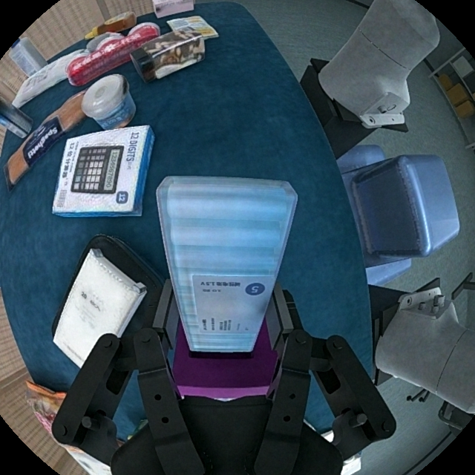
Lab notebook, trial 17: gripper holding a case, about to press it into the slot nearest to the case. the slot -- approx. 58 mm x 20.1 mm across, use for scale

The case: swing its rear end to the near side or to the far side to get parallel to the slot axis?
Far side

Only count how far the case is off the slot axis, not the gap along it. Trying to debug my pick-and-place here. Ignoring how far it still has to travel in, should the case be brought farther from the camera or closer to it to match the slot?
Closer
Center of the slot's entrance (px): (221, 349)
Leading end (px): (221, 344)
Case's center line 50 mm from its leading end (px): (222, 317)
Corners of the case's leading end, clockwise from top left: (191, 336), (250, 336), (252, 351), (190, 351)
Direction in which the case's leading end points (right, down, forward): [-0.07, 0.80, 0.60]
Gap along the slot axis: 5 mm
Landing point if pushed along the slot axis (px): (221, 347)
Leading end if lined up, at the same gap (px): (221, 346)
